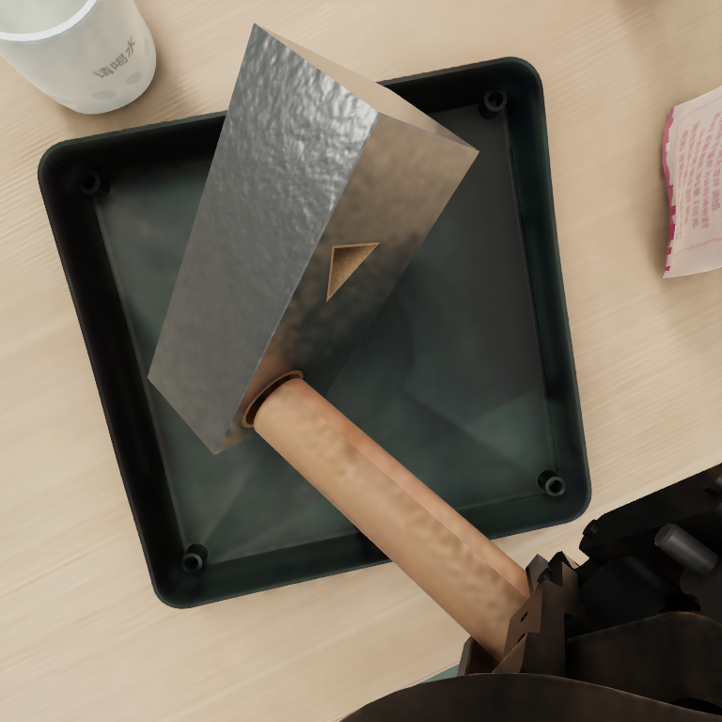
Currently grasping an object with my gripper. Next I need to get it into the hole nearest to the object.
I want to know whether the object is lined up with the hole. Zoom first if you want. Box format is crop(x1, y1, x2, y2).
crop(190, 330, 490, 630)
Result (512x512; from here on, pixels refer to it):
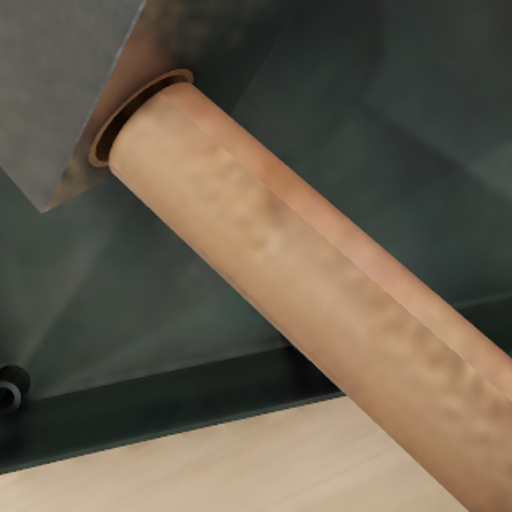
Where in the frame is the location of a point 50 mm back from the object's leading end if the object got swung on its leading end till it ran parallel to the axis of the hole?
[295, 277]
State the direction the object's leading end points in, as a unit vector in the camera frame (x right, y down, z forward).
[-0.75, -0.59, 0.30]
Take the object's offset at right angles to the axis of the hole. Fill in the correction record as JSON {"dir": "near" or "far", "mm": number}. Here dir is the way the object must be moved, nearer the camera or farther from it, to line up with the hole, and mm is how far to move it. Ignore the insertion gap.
{"dir": "far", "mm": 2}
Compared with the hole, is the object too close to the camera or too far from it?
Too close
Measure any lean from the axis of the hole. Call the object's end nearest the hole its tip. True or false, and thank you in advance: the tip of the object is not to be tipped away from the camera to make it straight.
True
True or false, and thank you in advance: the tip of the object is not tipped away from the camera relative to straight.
False
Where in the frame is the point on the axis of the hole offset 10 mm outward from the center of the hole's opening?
[169, 146]
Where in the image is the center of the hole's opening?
[143, 118]
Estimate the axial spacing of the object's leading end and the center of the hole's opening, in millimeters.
4 mm
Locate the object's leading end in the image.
[151, 126]
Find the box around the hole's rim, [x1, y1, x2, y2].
[95, 74, 187, 161]
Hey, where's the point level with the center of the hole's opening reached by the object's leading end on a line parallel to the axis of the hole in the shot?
[141, 116]
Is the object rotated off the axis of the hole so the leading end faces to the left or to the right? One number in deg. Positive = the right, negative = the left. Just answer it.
-4
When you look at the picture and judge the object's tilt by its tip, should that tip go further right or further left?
The tip should go further right.
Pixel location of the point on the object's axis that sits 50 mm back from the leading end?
[304, 265]
